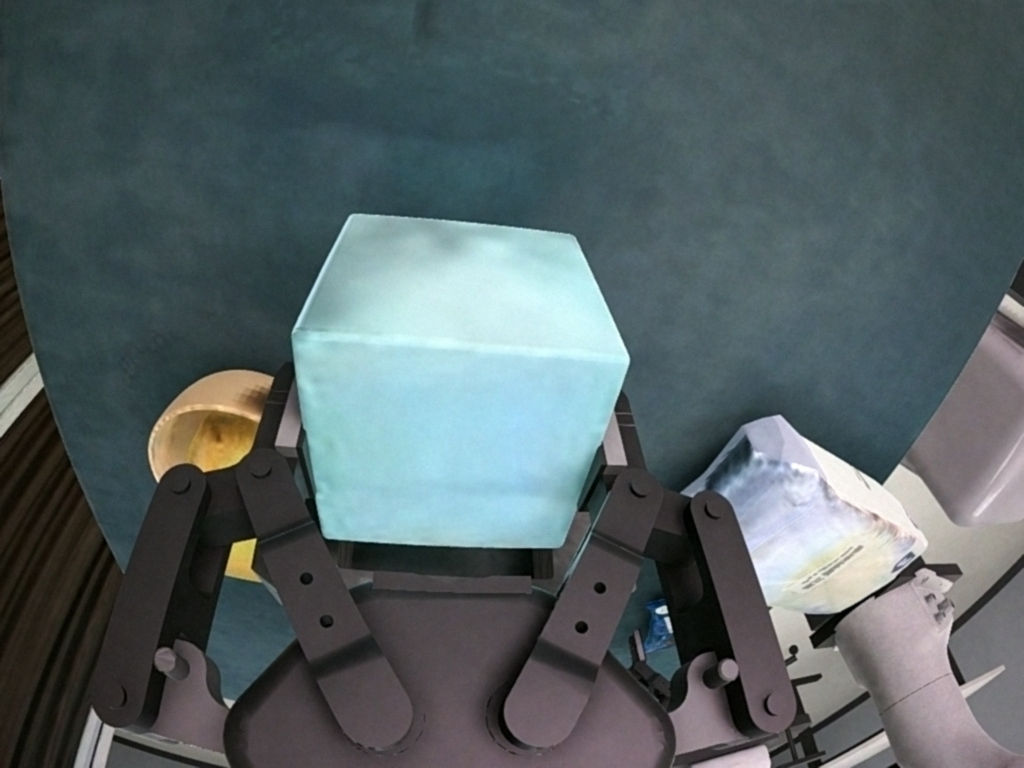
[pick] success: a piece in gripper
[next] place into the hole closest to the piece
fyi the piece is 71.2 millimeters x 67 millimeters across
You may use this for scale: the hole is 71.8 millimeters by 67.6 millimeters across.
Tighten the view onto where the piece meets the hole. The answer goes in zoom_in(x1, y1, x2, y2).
zoom_in(160, 188, 740, 768)
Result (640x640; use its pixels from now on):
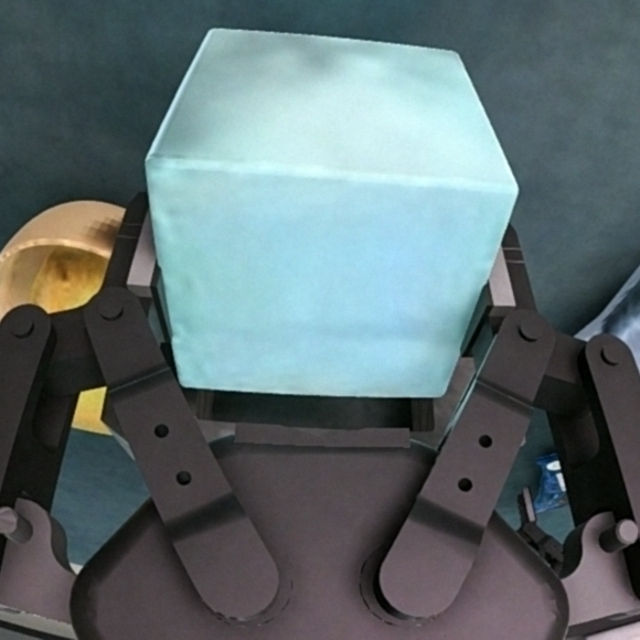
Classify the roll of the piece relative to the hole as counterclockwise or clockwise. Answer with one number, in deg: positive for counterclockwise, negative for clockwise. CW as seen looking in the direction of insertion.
1
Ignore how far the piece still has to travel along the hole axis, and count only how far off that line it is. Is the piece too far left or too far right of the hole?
left
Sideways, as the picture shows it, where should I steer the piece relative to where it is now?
Further right
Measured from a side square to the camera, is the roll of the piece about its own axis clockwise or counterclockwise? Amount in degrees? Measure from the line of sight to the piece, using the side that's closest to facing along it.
counterclockwise, 3°
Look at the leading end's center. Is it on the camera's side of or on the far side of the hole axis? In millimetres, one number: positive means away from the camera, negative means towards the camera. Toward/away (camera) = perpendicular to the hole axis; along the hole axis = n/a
1
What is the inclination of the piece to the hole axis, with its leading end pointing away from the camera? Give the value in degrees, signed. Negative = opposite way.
-12
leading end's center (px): (313, 304)
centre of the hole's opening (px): (318, 328)
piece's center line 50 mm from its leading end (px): (326, 166)
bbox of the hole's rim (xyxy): [194, 236, 435, 431]
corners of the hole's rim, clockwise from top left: (222, 236), (422, 251), (435, 431), (194, 419)
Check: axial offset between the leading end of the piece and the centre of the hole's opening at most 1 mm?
no
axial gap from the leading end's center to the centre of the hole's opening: 14 mm
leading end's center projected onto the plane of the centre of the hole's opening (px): (311, 326)
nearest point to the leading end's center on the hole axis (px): (321, 307)
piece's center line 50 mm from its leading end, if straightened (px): (324, 194)
